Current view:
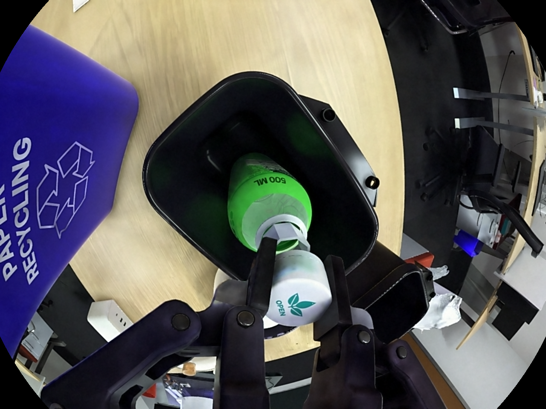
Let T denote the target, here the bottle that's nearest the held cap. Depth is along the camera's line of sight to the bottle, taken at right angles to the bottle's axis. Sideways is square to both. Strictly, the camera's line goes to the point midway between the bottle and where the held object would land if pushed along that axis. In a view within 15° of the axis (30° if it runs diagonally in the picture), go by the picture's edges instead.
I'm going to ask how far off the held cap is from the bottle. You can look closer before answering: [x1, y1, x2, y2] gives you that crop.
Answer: [240, 220, 350, 330]
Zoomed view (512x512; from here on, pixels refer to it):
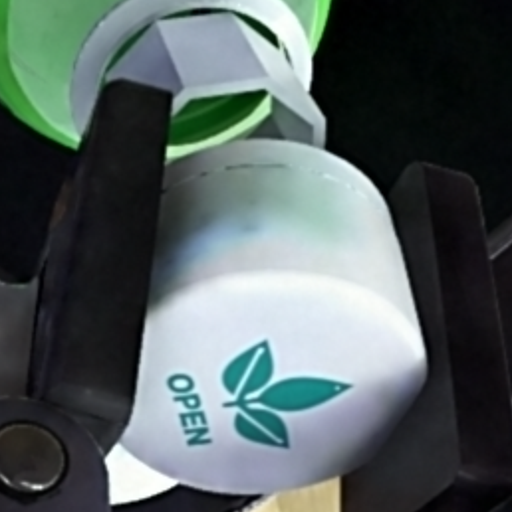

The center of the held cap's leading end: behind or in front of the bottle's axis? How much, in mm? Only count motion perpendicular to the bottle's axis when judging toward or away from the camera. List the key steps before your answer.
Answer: Leading end at (251, 255), bottle at (228, 169)
Gap along the axis ≈ 12.3 mm
Pushed straight on, it lands at (223, 189)
Its miss has a component of 16.8 px away from the viewer
Scale that way ≈ 6.9 px/mm
Offset = 16.8 / 6.9 = 2.4 mm
Answer: Behind, 2.4 mm

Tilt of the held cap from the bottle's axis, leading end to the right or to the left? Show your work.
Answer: Leading end at (251, 255)
20 mm back along its center line: (263, 394)
If it were straight, that would be at (309, 390)
The difference has a component of 44.1 px to the left
At about 11.43 px/mm, that's 44.1 / 11.43 = 3.9 mm
Its tail end leans asin(3.9 / 20) = 11° that way, so its leading end points to the right
Answer: Right

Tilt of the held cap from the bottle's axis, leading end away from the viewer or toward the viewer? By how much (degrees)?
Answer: Away, 4 degrees
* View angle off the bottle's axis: 37 degrees
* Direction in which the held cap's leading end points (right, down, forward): [0.03, -0.34, 0.94]
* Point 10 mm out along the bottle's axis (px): (251, 220)
